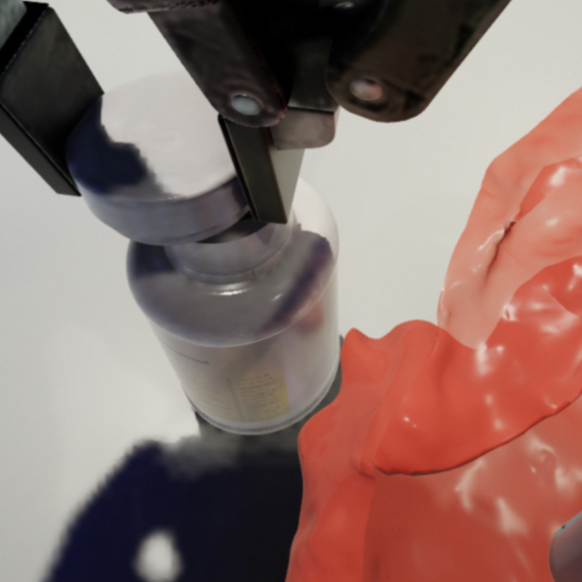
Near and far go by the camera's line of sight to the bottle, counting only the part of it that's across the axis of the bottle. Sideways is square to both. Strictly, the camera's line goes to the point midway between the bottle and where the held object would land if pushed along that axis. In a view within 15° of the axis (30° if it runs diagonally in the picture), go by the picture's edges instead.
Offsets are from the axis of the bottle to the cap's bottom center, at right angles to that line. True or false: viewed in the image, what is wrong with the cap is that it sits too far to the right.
False
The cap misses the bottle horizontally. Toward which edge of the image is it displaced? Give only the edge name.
left
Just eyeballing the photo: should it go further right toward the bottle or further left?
It should go further right.
